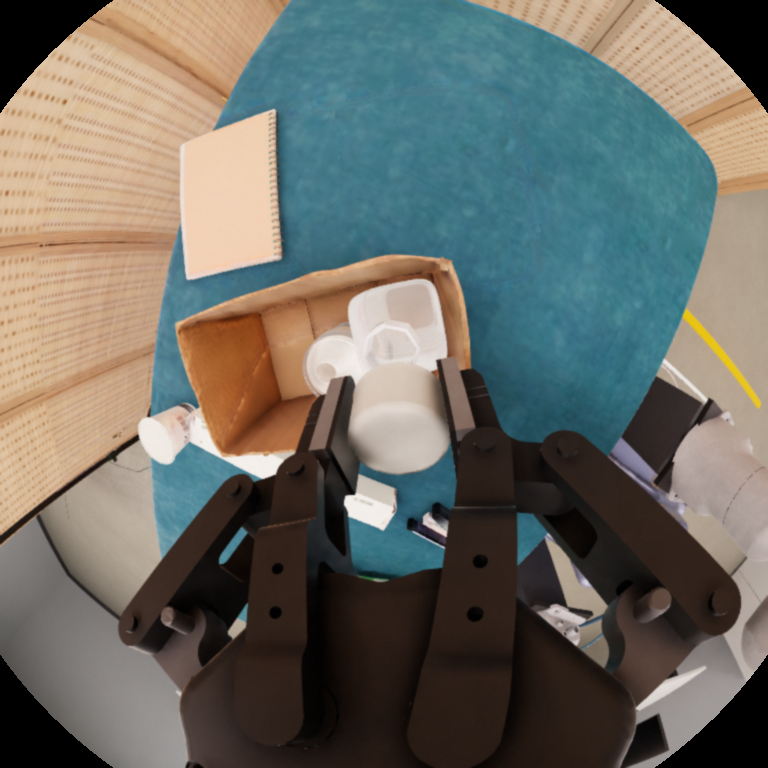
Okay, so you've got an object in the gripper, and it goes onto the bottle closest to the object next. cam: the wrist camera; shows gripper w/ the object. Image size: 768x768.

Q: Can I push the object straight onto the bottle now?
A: No. Swing the object's rear end 9° to the left and 16° toward the viewer, pivoting on its leading end. Move the object 9.0 mm to the left and 5.8 mm toward the viewer. Then guide it straight on.
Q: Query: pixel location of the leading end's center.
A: (399, 400)
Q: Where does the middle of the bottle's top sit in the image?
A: (390, 353)
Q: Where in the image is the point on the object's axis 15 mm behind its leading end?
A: (398, 431)
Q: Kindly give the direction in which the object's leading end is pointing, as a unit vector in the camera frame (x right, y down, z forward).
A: [0.04, -0.60, 0.80]
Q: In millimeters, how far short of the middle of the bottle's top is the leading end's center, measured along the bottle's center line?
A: Unclear from nearly end-on: probably 33 to 48 mm. A side view would settle it.
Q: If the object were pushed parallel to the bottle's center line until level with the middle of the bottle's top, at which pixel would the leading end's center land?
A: (405, 371)
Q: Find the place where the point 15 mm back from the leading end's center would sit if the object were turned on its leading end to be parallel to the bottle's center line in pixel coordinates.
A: (395, 418)
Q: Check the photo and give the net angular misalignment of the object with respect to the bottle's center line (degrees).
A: 19
